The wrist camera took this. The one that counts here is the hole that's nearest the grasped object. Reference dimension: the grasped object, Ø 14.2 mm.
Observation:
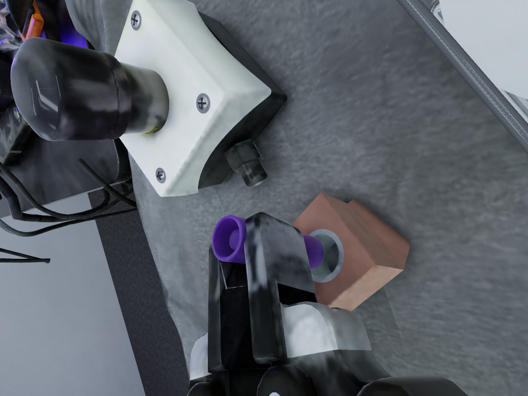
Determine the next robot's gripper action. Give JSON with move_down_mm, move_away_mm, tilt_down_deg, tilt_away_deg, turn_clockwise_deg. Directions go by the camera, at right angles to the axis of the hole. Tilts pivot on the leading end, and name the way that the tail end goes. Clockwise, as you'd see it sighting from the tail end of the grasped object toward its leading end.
{"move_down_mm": 0.1, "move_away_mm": -1.9, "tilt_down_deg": 0, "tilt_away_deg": 5, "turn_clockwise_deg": 0}
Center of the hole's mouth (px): x=320, y=255
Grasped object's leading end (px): x=309, y=252
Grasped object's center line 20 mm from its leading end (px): x=278, y=247
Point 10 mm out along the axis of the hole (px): x=305, y=252
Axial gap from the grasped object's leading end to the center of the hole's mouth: 5 mm
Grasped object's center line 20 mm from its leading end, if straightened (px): x=274, y=246
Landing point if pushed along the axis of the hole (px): x=316, y=254
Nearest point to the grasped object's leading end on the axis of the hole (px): x=312, y=253
